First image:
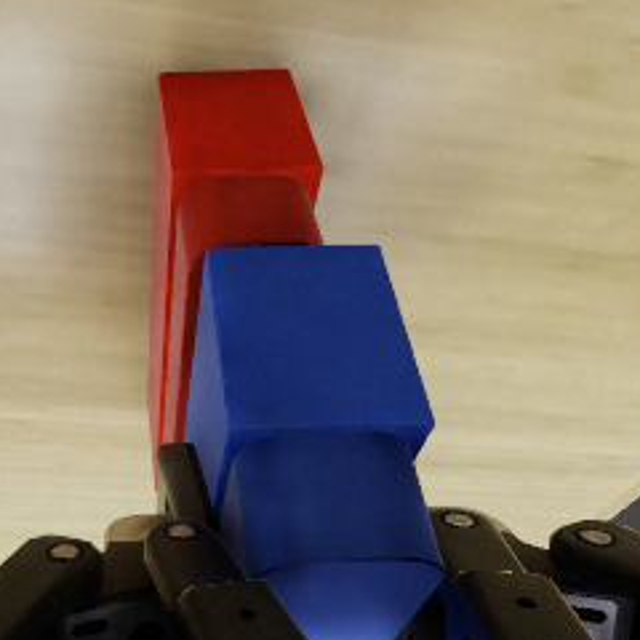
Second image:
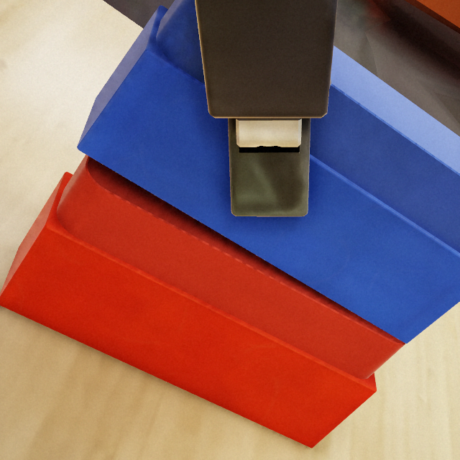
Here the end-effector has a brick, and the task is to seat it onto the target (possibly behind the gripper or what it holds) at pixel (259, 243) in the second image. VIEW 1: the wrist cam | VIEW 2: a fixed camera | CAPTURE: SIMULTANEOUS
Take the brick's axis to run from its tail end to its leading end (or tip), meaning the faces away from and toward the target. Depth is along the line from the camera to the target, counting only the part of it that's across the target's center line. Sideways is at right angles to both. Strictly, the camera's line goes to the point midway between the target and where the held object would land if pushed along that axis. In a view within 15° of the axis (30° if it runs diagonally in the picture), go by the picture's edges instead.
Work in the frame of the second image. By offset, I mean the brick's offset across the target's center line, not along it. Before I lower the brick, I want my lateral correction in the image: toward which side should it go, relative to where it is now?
The right.
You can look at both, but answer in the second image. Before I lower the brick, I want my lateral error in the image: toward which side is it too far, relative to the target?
The left.
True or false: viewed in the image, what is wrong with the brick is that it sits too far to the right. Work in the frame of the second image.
False
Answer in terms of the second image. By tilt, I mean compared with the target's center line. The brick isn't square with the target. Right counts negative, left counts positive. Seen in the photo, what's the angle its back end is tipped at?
-3.0°
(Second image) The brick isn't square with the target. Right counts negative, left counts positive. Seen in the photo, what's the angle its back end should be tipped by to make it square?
3.0°
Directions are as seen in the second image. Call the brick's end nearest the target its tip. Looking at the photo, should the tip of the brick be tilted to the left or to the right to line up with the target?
To the right.
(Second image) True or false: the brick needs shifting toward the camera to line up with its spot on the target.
True
